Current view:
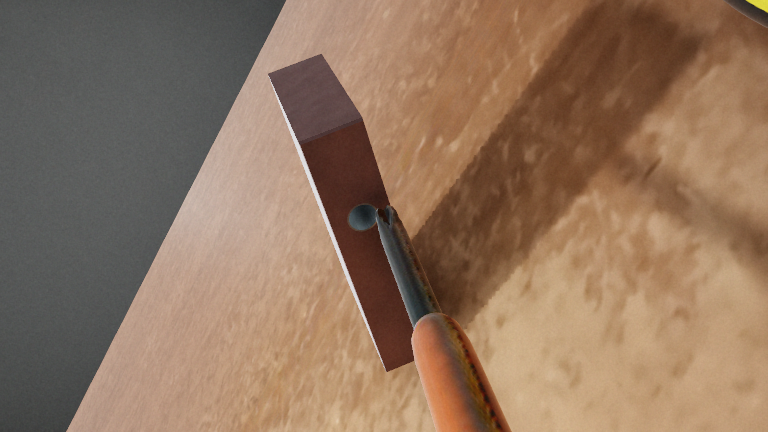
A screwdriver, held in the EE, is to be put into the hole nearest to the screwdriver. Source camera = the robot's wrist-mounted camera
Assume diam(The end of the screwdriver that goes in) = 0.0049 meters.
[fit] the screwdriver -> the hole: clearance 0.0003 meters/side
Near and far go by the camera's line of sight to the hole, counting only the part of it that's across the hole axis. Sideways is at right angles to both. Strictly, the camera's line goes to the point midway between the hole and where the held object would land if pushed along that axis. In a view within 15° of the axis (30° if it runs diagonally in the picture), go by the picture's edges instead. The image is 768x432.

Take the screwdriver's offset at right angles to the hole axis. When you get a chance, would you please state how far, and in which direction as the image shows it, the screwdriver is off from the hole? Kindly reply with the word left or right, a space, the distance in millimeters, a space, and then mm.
right 4 mm

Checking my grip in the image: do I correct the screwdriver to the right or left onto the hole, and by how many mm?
Left, 4 mm

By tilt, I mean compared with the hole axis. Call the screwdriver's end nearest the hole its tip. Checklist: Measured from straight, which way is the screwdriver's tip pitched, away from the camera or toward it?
The tip is pitched 5° away from the camera.

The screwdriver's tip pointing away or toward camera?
away

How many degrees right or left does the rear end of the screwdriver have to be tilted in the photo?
4° right.
